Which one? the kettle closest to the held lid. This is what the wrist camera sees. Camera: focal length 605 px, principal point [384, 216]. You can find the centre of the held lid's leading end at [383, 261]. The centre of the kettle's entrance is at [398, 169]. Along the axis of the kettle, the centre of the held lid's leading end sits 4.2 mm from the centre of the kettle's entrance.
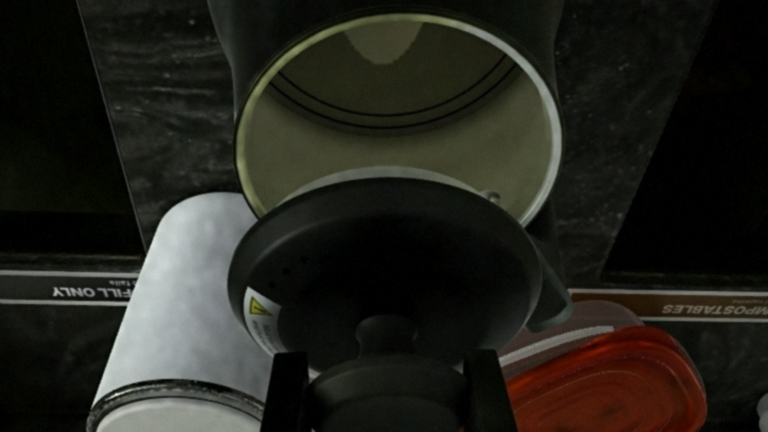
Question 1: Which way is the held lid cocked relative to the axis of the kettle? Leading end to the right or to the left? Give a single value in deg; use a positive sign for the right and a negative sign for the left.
-0.1

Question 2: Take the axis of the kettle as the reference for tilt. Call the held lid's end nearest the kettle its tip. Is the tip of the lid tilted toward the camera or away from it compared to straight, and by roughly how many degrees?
Toward the camera, 3.7°

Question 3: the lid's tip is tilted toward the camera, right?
yes

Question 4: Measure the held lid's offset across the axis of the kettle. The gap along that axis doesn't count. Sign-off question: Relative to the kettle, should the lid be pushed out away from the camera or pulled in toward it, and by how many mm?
In toward the camera, 27.9 mm

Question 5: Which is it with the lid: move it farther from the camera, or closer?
Move it closer to the camera, 27.9 mm.
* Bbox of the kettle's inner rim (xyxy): [245, 21, 554, 274]
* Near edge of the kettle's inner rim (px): [393, 20]
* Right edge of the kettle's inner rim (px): [553, 161]
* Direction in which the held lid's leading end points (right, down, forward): [-0.03, -0.71, 0.71]
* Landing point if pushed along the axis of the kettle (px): [383, 250]
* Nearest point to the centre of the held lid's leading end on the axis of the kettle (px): [399, 179]
